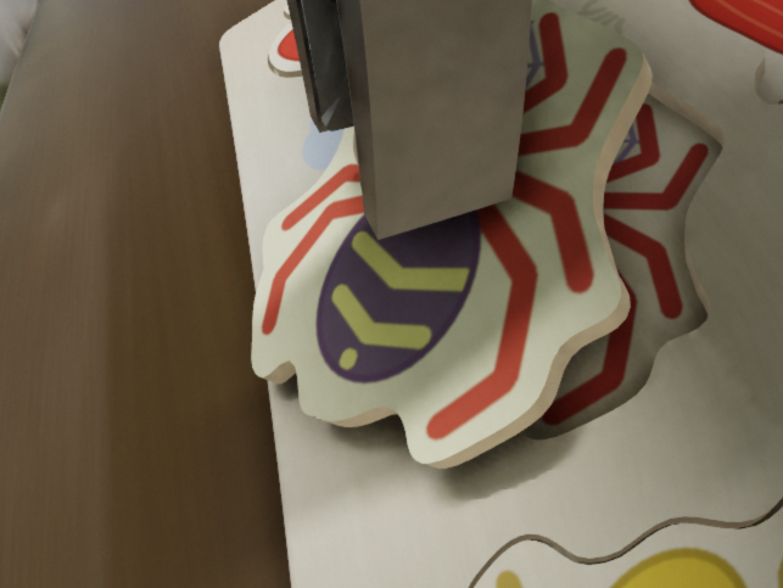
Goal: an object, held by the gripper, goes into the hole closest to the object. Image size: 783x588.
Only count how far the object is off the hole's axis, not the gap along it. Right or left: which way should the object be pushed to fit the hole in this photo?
It should be pushed to the right.

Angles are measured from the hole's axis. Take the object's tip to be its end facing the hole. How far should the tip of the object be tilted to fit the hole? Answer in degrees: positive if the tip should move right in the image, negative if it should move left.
-15°

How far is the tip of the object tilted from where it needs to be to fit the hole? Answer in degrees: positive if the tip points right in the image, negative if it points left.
+15°

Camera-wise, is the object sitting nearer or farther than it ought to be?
nearer

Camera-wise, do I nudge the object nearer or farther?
farther

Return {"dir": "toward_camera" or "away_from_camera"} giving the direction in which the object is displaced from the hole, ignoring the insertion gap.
{"dir": "toward_camera"}

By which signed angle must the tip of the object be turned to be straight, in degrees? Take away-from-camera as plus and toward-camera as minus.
-3°

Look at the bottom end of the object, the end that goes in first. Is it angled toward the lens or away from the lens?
away

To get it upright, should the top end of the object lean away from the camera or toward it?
away
